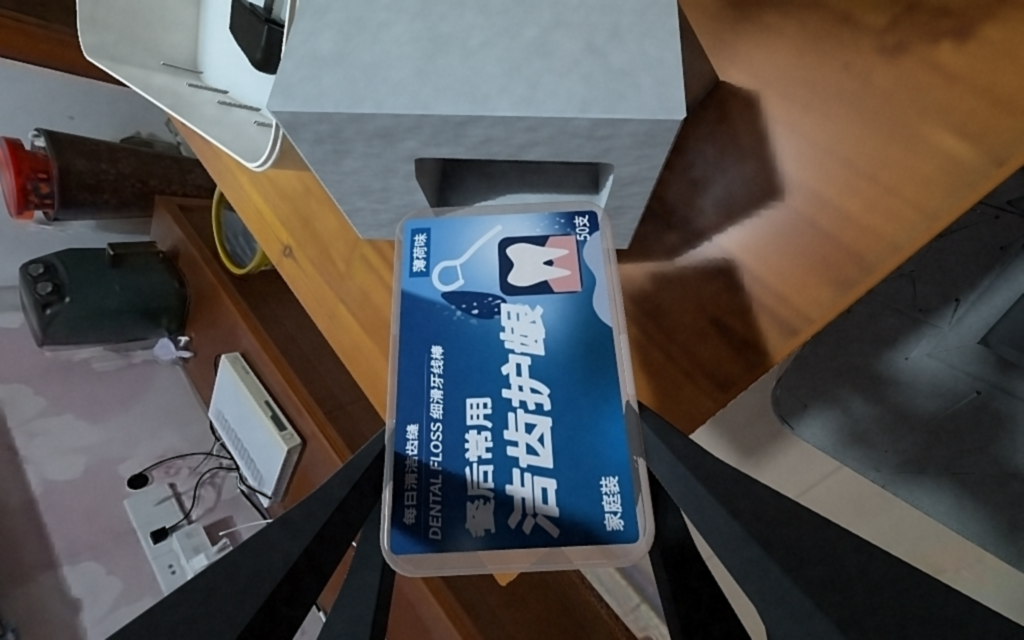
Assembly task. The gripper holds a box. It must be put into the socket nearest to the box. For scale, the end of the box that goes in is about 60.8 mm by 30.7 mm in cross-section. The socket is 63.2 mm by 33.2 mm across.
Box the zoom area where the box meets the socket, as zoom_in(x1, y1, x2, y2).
zoom_in(220, 20, 840, 640)
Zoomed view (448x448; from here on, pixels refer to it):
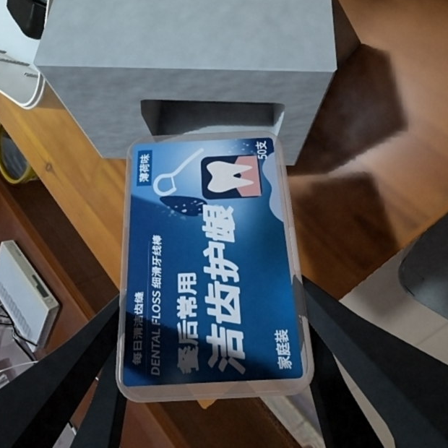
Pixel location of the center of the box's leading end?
[204, 151]
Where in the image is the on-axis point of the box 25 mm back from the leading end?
[207, 205]
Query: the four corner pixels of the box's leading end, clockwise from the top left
[135, 134], [270, 126], [260, 164], [151, 171]
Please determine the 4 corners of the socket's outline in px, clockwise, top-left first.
[136, 99], [287, 103], [274, 147], [152, 142]
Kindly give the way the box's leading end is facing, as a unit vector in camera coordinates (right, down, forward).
[-0.06, -0.94, 0.34]
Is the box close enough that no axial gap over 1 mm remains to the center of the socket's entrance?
No
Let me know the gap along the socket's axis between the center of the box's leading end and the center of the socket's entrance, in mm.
18.2
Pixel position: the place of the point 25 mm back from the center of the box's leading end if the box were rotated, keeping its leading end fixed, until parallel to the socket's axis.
[199, 205]
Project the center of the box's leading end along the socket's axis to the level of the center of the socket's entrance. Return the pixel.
[207, 115]
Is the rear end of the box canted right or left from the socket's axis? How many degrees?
6.9° right
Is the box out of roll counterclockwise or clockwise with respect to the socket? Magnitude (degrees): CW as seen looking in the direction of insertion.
1.2° clockwise
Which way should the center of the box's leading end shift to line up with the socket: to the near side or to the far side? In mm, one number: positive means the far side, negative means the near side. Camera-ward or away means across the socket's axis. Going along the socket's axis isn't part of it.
7.2
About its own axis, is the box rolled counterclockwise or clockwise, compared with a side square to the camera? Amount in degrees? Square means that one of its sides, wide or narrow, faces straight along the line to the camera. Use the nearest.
0.5° counterclockwise
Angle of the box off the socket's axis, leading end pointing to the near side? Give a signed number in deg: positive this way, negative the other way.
-1.0
